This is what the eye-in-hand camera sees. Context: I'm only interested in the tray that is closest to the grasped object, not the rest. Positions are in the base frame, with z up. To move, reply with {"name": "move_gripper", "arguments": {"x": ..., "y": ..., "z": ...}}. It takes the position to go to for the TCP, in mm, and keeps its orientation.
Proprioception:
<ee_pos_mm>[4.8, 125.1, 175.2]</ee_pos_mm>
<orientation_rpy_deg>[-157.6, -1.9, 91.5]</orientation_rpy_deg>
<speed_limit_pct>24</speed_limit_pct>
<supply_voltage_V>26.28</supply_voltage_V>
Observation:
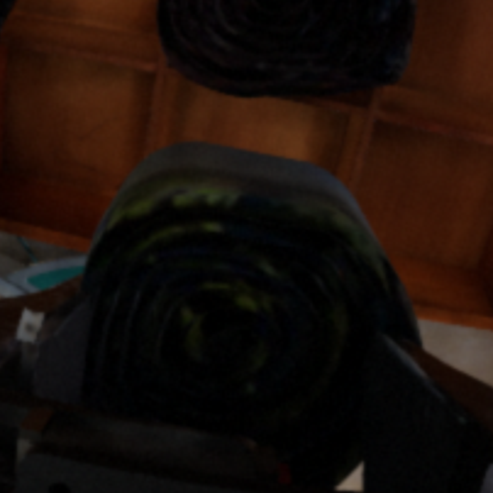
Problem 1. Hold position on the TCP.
{"name": "move_gripper", "arguments": {"x": 4.8, "y": 125.1, "z": 175.2}}
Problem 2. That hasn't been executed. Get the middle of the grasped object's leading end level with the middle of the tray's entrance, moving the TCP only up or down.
{"name": "move_gripper", "arguments": {"x": 4.8, "y": 125.1, "z": 100.7}}
